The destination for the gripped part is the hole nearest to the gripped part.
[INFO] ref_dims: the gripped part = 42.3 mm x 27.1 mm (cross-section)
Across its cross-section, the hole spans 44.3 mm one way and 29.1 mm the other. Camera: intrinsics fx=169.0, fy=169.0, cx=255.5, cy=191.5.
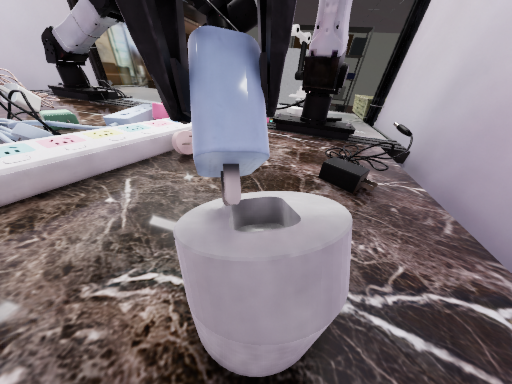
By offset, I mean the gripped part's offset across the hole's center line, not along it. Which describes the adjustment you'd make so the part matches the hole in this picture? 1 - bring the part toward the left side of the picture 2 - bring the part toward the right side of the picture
2

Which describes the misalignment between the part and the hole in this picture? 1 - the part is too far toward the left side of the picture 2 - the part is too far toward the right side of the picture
1

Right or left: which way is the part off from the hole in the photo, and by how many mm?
Left, 12.8 mm

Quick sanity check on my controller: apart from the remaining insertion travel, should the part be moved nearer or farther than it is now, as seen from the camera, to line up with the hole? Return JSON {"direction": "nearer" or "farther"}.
{"direction": "farther"}

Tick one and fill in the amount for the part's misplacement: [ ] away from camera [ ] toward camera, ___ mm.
Toward camera, 7.7 mm

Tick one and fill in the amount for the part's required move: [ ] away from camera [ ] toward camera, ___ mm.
Away from camera, 7.7 mm

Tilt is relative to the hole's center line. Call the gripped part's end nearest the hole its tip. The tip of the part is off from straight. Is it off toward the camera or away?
toward

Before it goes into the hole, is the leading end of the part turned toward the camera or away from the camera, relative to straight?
toward

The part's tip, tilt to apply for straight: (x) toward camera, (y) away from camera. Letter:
y
